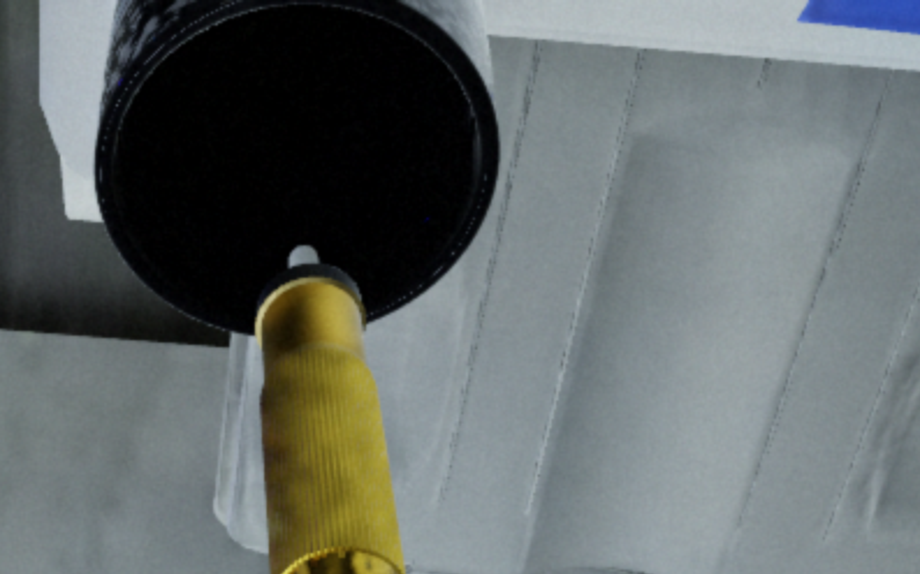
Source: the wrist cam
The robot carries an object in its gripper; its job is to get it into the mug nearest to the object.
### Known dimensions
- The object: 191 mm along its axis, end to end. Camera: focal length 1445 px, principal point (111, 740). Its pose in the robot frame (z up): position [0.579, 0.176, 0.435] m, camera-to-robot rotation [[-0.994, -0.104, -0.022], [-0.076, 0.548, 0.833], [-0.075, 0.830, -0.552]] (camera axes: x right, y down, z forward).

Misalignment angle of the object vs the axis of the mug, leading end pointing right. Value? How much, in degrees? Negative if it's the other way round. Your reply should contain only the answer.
-3

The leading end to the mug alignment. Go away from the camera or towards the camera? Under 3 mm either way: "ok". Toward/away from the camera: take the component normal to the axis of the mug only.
Away

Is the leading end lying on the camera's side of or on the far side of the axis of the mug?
Camera's side

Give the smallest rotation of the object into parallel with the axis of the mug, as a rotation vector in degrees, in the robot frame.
[-8, 2, 0]

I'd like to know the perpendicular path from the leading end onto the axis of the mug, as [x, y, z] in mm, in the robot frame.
[-0.5, 15.5, 0.0]

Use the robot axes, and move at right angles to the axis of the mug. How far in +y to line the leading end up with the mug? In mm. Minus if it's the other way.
15.5

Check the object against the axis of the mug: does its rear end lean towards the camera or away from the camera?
Towards

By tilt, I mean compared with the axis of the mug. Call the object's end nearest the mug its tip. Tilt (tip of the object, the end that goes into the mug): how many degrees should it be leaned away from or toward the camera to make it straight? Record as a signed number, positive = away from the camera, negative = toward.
-8°
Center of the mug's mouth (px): (292, 185)
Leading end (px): (303, 257)
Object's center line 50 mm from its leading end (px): (320, 413)
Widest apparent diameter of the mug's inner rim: 376 px
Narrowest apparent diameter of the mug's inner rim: 320 px
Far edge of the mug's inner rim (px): (292, 331)
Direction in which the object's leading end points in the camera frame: [0.03, -0.75, 0.66]
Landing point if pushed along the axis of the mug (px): (303, 120)
